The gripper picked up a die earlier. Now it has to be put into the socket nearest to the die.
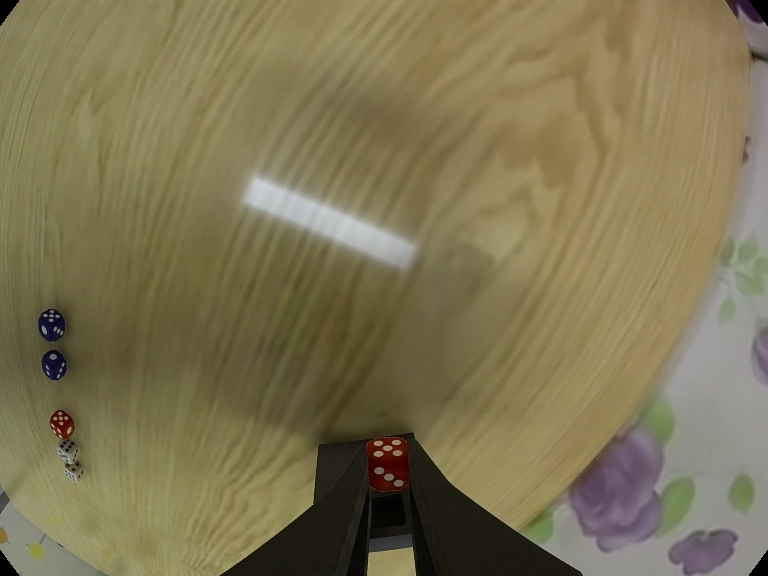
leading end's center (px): (388, 478)
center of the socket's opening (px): (384, 511)
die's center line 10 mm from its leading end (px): (388, 457)
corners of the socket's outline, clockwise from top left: (364, 498), (401, 493), (406, 524), (366, 529)
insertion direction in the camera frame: [0.12, 0.94, 0.32]
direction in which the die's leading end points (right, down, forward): [0.03, 0.99, 0.14]
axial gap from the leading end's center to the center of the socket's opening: 17.2 mm
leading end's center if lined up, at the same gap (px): (378, 486)
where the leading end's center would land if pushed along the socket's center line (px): (393, 504)
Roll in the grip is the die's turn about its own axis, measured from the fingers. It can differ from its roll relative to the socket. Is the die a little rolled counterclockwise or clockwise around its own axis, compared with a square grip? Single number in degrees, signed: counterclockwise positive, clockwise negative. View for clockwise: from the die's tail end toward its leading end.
2
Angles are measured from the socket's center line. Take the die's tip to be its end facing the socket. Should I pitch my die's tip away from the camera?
Yes.
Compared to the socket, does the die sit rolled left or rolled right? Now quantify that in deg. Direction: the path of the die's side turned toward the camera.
3° left
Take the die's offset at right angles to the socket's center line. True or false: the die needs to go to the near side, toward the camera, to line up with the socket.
True
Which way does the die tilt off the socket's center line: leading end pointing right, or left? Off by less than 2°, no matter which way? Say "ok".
left
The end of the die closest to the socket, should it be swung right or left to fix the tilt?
It should be swung right.
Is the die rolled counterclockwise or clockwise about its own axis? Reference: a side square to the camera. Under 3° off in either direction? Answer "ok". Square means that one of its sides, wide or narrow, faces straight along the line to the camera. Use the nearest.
ok
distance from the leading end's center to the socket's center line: 4.7 mm
